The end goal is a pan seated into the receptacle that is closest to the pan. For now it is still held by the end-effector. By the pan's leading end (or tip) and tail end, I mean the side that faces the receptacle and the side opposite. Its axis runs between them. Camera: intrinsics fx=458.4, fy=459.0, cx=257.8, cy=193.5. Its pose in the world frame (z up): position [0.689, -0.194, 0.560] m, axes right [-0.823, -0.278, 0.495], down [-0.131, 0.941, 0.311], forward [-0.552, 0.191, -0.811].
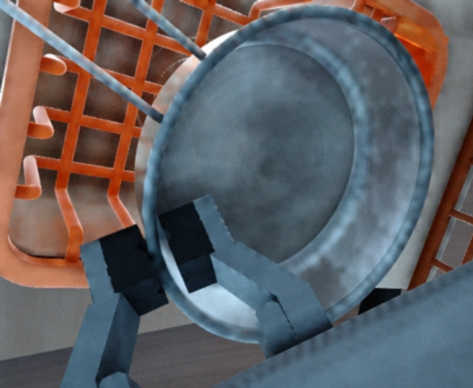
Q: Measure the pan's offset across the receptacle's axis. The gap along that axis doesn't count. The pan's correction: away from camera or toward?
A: Away from the camera.

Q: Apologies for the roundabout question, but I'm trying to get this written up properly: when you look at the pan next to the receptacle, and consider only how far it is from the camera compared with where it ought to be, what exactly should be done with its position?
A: Move it farther from the camera

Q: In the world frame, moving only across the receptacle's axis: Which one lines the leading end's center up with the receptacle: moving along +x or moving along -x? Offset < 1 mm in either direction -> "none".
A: -x

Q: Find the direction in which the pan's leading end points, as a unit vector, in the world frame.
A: [-0.01, 0.01, -1.00]

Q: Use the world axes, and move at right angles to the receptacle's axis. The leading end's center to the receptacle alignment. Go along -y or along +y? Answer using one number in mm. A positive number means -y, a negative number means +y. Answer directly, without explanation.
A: 11.0

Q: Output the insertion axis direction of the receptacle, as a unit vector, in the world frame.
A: [0.00, 0.00, -1.00]
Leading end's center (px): (263, 165)
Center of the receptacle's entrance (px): (267, 131)
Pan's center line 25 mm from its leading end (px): (305, 187)
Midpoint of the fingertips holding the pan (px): (150, 225)
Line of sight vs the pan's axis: 33.9°
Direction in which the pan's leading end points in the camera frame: [-0.49, -0.30, 0.82]
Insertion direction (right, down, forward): [-0.49, -0.31, 0.81]
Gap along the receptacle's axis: 7.8 mm
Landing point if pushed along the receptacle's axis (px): (252, 160)
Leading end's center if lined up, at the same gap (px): (279, 135)
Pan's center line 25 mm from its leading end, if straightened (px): (306, 188)
